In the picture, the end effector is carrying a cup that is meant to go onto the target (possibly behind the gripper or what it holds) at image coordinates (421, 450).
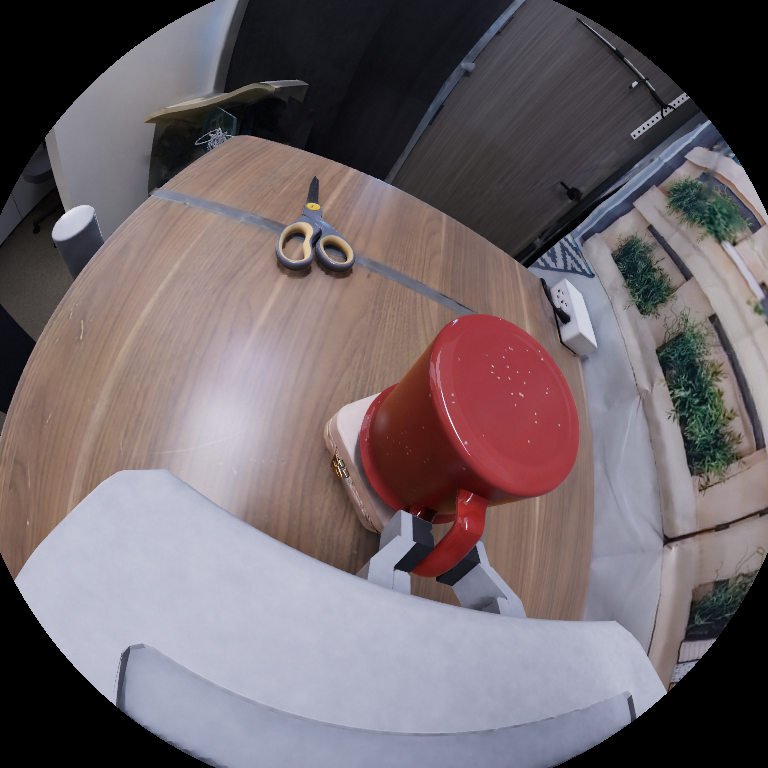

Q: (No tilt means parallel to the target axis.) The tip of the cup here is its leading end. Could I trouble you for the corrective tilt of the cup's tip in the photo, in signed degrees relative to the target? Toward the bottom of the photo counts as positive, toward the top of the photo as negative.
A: -7.2°

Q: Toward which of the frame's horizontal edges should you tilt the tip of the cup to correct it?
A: Toward the top edge

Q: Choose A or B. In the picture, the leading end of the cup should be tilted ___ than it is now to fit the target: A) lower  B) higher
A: B

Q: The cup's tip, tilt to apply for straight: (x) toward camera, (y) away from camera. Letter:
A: x

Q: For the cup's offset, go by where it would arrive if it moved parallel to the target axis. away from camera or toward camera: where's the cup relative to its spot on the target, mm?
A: toward camera, 8.9 mm

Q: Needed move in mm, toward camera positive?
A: -8.9 mm

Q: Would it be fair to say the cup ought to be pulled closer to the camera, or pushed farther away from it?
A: pushed
